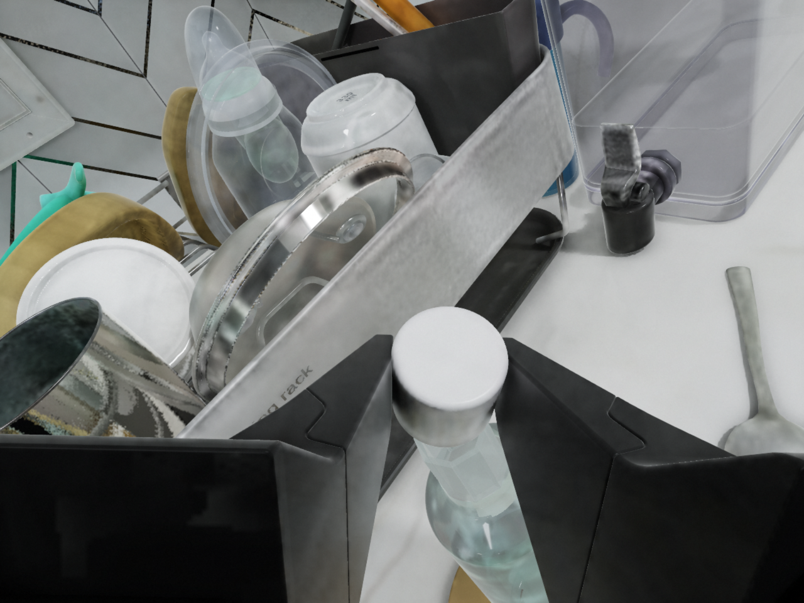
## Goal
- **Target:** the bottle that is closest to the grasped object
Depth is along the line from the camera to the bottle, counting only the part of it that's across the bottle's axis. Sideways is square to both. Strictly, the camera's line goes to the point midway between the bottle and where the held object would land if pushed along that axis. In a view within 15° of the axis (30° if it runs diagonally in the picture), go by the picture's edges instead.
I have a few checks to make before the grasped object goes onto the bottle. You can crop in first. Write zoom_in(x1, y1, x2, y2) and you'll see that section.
zoom_in(300, 300, 500, 500)
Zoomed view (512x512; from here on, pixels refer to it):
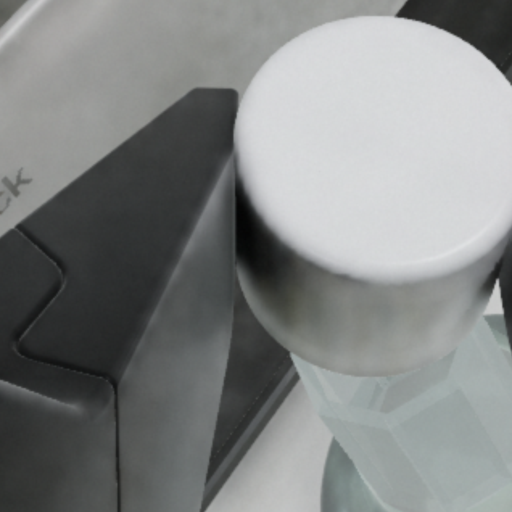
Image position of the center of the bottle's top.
(384, 335)
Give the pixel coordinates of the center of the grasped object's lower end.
(364, 249)
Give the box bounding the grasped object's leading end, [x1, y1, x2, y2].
[234, 135, 495, 379]
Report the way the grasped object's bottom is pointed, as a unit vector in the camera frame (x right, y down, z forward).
[0.00, 0.57, 0.82]
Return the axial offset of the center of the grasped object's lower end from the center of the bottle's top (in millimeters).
7 mm
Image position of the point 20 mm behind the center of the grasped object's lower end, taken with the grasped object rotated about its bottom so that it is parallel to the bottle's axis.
(278, 106)
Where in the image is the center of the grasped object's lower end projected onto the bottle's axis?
(359, 294)
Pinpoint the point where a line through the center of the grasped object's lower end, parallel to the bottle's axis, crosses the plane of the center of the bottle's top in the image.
(389, 291)
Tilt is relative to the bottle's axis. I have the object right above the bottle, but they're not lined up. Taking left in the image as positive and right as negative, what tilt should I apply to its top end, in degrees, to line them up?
15°
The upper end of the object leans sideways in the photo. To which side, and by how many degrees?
Right, 15°
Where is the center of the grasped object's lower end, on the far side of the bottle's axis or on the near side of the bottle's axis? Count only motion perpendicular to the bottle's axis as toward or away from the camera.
Far side
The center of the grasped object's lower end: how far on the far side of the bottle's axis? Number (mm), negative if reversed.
4
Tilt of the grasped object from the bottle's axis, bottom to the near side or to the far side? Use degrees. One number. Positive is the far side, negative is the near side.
22
